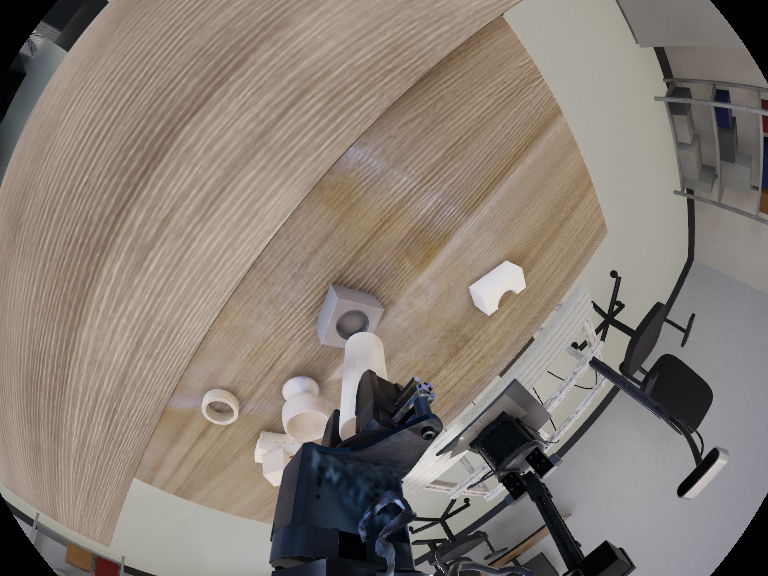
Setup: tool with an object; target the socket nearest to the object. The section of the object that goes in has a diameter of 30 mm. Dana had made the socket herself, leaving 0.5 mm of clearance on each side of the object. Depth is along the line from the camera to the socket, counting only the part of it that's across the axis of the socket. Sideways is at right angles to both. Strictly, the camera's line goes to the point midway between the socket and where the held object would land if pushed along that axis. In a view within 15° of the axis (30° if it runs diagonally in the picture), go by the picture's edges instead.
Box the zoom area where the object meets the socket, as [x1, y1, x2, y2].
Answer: [310, 280, 420, 390]
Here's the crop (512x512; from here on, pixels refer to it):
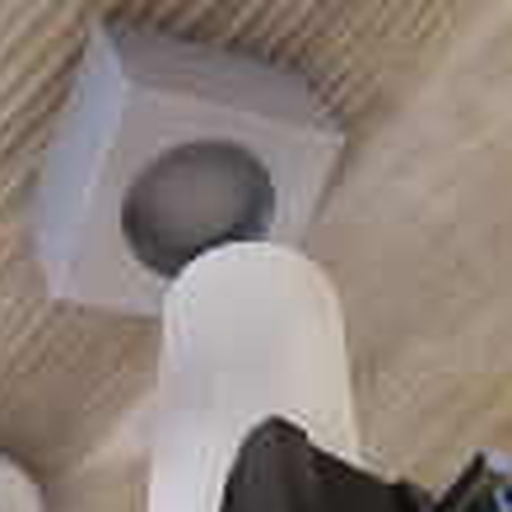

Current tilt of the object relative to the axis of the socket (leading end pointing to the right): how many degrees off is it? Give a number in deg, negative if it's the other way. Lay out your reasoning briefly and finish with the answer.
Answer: Leading end at (252, 318)
30 mm back along its center line: (255, 418)
If it were straight, that would be at (307, 422)
The difference has a component of 44.3 px to the left
At about 6.52 px/mm, that's 44.3 / 6.52 = 6.8 mm
Its rear end leans asin(6.8 / 30) = 13° that way, so its leading end points to the right
Answer: 13

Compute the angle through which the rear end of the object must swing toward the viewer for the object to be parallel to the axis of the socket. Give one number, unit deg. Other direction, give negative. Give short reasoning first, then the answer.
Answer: Leading end at (252, 318)
30 mm back along its center line: (255, 418)
If it were straight, that would be at (307, 422)
The difference has a component of 22.3 px toward the viewer
At about 4.88 px/mm, that's 22.3 / 4.88 = 4.6 mm
Its rear end leans asin(4.6 / 30) = 9° that way, so its leading end points away from the viewer
Answer: -9

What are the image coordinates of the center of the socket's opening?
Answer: (199, 212)

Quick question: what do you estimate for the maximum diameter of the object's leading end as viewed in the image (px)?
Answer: 175 px

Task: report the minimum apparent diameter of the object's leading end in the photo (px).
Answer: 149 px

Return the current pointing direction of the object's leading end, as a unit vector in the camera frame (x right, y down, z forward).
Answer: [-0.07, -0.33, 0.94]

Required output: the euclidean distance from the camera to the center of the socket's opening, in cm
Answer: 27.1 cm

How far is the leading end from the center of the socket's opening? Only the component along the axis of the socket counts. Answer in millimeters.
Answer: 38.3 mm

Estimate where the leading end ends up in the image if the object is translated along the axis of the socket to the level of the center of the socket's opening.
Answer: (197, 212)
